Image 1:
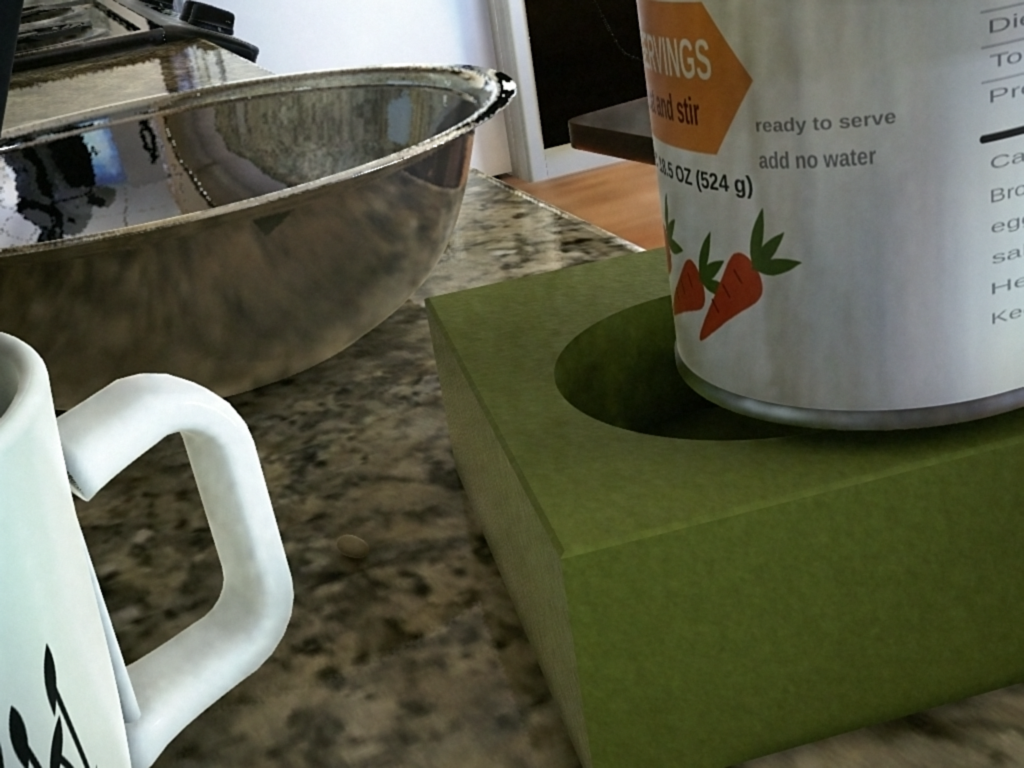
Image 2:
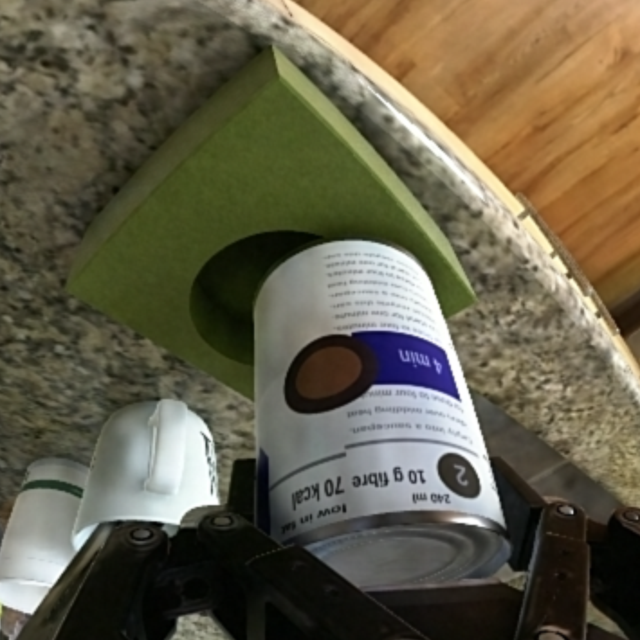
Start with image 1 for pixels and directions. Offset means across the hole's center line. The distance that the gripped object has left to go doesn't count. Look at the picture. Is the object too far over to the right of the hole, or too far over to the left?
right

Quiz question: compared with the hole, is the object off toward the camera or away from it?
Toward it

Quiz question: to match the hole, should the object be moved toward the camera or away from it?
Away from it

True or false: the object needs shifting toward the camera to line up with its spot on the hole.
False
